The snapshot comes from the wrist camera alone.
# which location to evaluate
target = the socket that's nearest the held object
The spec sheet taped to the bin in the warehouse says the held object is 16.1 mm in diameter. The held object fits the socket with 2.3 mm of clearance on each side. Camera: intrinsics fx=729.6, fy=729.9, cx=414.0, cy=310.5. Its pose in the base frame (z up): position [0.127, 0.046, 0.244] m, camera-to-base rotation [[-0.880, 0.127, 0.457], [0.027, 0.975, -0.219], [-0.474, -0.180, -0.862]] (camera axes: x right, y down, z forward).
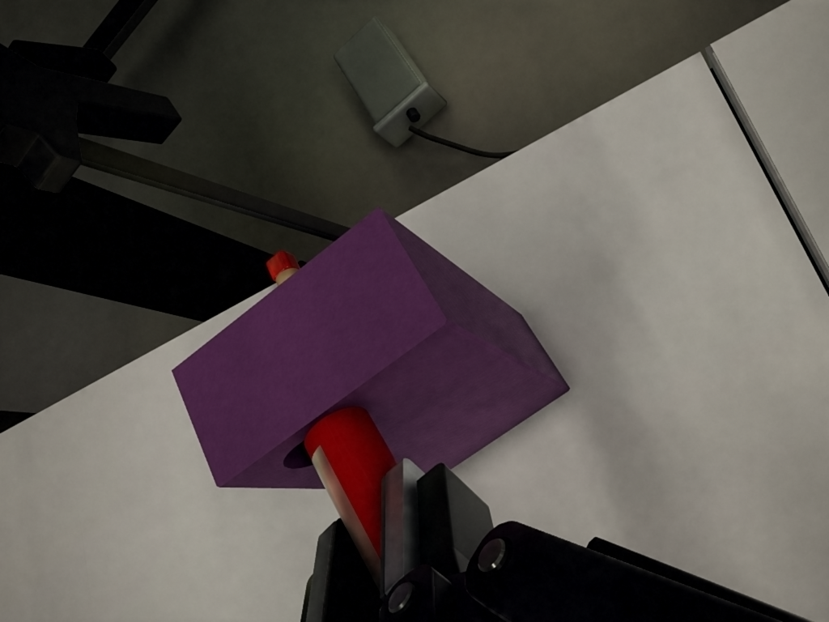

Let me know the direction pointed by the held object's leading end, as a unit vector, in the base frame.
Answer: [0.58, -0.81, -0.10]
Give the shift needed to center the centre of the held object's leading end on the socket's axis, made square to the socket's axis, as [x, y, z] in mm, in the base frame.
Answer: [8.0, 4.5, -7.3]
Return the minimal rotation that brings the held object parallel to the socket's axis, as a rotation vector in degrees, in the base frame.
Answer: [-5, -3, -6]
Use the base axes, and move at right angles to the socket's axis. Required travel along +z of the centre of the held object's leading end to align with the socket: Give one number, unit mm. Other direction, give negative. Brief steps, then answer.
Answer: Move right ≈ -4.3 mm, along [-0.75, -0.43, -0.50]
Move to the far side ≈ 10.9 mm, along [0.43, 0.25, -0.87]
z: -4.3 × -0.5 + 10.9 × -0.87 = -7.3 mm
So: -7.3
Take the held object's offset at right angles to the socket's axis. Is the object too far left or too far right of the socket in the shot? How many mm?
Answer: Right, 4.3 mm
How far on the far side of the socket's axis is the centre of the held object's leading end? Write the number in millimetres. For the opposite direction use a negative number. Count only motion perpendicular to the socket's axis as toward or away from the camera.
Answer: -10.9
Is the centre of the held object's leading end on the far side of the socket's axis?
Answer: No
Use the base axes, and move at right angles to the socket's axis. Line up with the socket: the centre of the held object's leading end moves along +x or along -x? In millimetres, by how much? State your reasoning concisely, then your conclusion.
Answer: Move right ≈ -4.3 mm, along [-0.75, -0.43, -0.50]
Move to the far side ≈ 10.9 mm, along [0.43, 0.25, -0.87]
x: -4.3 × -0.75 + 10.9 × 0.43 = 7.9 mm
So: +x, 7.9 mm
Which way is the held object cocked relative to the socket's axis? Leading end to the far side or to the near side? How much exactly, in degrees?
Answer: Far side, 8 degrees
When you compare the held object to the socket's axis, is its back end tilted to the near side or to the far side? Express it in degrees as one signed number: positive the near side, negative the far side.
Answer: 8
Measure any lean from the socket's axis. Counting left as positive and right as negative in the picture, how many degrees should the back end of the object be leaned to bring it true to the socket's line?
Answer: 2°
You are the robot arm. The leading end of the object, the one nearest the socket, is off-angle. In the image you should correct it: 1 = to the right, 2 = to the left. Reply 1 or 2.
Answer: 1
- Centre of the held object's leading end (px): (336, 428)
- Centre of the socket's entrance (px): (323, 446)
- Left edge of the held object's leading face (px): (304, 445)
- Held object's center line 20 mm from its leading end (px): (376, 502)
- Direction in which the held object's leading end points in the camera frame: [-0.48, -0.70, 0.53]
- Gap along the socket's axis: 1.3 mm
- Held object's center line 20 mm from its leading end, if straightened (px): (374, 507)
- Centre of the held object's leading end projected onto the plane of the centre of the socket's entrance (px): (333, 423)
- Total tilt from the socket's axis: 8 degrees
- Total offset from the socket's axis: 11.7 mm
